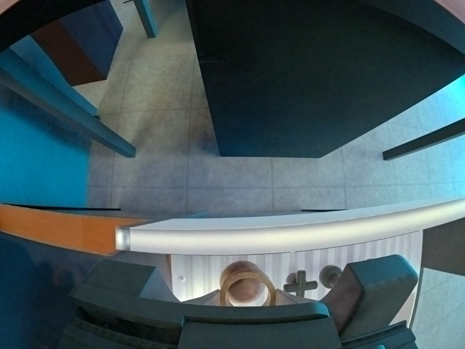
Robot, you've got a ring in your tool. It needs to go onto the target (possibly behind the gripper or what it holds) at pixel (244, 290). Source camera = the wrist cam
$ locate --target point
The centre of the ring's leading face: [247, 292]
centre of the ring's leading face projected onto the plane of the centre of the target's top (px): [247, 290]

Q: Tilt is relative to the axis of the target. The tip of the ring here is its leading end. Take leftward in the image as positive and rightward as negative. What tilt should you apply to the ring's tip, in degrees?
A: 4°

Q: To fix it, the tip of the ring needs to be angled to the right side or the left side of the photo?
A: It needs to be angled to the left side.

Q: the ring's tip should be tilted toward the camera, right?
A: yes
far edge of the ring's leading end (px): [253, 314]
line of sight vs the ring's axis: 18 degrees
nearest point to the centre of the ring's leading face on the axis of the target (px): [245, 292]
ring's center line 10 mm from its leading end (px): [247, 296]
